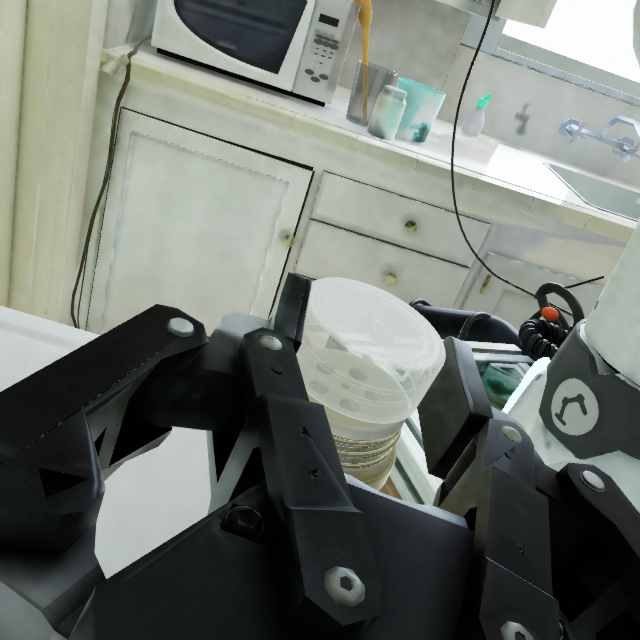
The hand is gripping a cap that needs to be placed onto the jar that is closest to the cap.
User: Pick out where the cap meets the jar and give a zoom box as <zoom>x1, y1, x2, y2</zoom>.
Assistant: <zoom>180, 240, 460, 520</zoom>
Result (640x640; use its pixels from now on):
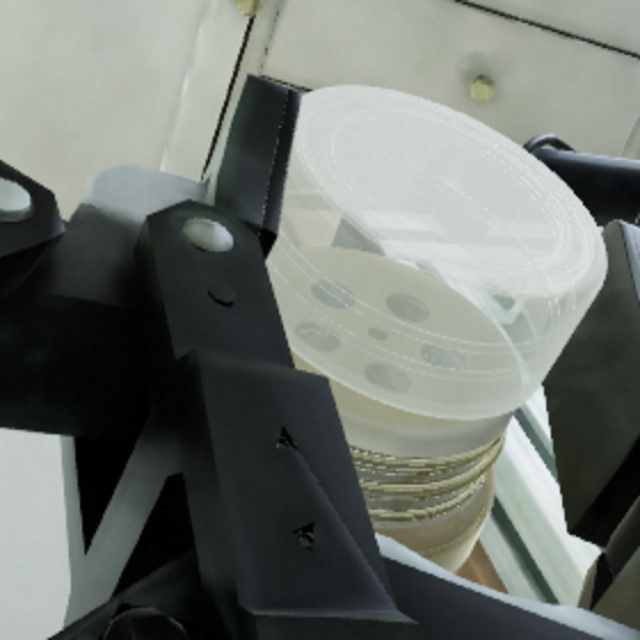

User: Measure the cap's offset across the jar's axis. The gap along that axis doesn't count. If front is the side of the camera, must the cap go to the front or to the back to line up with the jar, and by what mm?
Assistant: To the front, 2 mm.

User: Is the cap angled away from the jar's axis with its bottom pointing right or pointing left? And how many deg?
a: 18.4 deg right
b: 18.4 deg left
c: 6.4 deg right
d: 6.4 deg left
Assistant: d

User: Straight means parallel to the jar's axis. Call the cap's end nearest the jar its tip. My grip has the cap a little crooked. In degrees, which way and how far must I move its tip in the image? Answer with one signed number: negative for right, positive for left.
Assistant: -6.4°

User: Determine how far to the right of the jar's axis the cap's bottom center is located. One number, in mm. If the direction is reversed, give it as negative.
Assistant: 0
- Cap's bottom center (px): (388, 295)
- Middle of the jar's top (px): (378, 332)
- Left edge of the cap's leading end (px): (235, 218)
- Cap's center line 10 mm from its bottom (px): (421, 234)
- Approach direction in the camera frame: [-0.28, 0.84, 0.46]
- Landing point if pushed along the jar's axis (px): (377, 324)
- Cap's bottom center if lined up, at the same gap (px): (389, 303)
